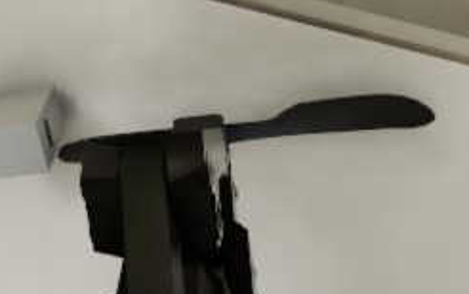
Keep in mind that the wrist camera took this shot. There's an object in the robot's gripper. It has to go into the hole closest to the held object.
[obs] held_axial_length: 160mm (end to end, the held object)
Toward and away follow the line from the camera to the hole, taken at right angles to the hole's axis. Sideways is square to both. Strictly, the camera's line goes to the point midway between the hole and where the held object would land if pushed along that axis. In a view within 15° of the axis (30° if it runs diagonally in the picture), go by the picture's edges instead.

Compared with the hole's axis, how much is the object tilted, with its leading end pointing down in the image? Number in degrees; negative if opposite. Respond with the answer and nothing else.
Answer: 1
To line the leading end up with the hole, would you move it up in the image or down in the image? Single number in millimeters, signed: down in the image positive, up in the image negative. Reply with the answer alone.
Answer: -9.3
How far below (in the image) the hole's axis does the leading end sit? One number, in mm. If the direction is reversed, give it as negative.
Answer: 9.3
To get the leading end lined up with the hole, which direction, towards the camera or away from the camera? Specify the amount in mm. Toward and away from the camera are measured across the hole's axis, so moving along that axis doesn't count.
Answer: Hard to tell from this view: somewhere between 12.0 mm towards and 1.0 mm towards. I'd look again from closer, or from another side.
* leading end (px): [58, 154]
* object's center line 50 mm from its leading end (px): [169, 140]
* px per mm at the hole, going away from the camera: 0.8
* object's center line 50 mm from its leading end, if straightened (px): [169, 141]
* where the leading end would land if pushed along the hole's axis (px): [52, 155]
